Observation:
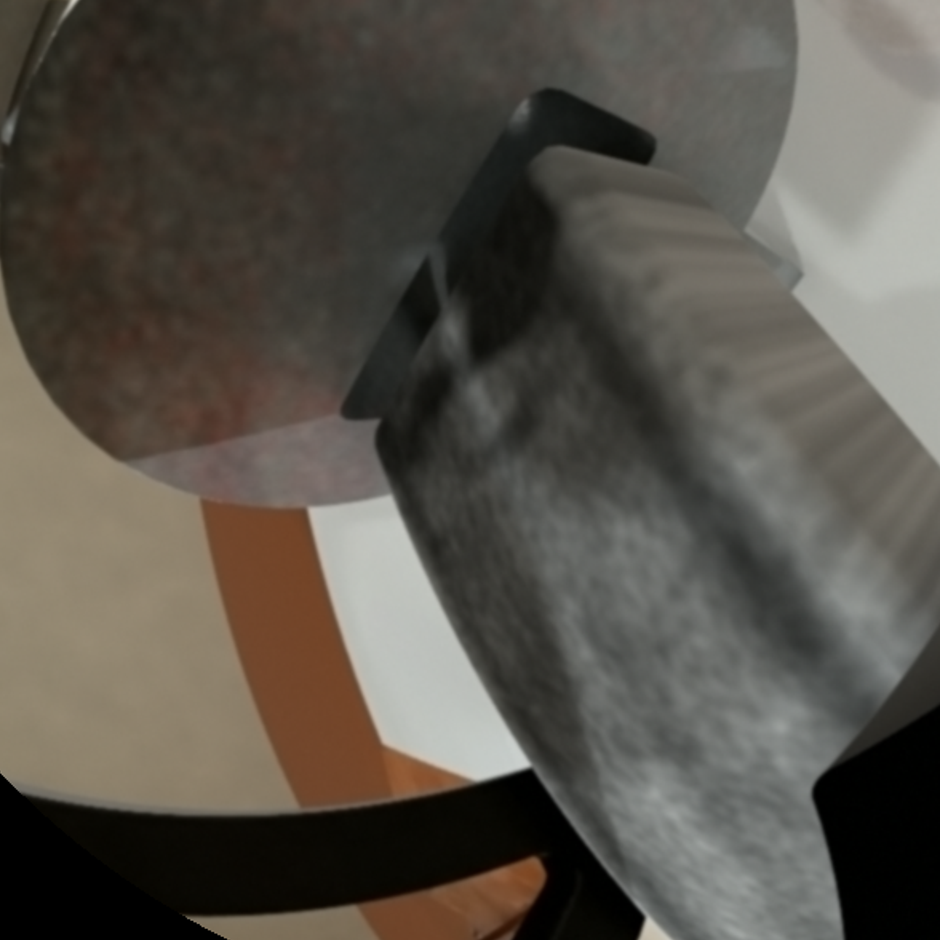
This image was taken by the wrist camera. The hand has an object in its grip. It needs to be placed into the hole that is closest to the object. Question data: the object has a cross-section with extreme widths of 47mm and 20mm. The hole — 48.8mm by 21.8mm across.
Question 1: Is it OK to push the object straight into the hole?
No. Swing the object's back end 5° to the right, pivoting on its leading end. Roll it 7° clockwise, as seen from its back end. Then slide it straight in.
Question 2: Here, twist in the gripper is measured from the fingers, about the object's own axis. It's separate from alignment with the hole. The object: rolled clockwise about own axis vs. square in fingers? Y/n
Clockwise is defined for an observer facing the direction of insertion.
no
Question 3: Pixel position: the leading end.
(502, 316)
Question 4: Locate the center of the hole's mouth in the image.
(488, 290)
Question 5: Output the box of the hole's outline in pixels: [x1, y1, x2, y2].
[332, 78, 665, 422]
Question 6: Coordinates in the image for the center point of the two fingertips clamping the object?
(806, 727)
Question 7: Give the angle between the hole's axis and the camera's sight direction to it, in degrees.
56
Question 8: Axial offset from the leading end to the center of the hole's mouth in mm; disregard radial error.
4.2 mm
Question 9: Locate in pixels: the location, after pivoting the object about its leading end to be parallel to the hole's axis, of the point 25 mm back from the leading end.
(638, 504)
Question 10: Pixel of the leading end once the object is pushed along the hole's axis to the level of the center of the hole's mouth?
(485, 289)
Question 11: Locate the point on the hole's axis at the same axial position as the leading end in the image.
(506, 316)
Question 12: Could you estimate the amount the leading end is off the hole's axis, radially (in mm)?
0.5
